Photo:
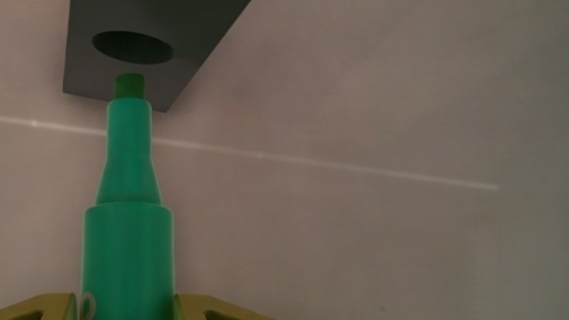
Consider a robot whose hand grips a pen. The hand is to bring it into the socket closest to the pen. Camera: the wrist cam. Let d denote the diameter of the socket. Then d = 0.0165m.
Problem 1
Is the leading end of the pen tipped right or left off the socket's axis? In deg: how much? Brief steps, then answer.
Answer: Leading end at (130, 73)
30 mm back along its center line: (128, 235)
If it were straight, that would be at (101, 236)
The difference has a component of 26.1 px right
At about 5.92 px/mm, that's 26.1 / 5.92 = 4.4 mm
Its tail end leans asin(4.4 / 30) = 8° that way, so its leading end points left
So: 8° left

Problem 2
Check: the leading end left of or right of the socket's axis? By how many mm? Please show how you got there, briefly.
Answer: Leading end at (130, 73), socket at (133, 48)
Gap along the axis ≈ 6.4 mm
Pushed straight in, it lands at (135, 42)
Its miss has a component of 1.4 px right
Scale that way ≈ 5.17 px/mm
Offset = 1.4 / 5.17 = 0.3 mm
So: 0.3 mm right

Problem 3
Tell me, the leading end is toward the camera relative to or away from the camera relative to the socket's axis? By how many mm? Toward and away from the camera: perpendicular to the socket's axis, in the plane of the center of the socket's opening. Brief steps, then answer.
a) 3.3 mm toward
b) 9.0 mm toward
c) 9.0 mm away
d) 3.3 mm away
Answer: Leading end at (130, 73), socket at (133, 48)
Gap along the axis ≈ 6.4 mm
Pushed straight in, it lands at (135, 42)
Its miss has a component of 6.4 px toward the camera
Scale that way ≈ 1.93 px/mm
Offset = 6.4 / 1.93 = 3.3 mm
So: a

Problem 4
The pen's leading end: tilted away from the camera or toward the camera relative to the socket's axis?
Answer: Away
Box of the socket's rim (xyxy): [91, 30, 174, 64]
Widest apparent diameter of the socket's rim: 84 px
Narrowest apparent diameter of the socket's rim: 31 px
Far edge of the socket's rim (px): (130, 62)
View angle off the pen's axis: 64°
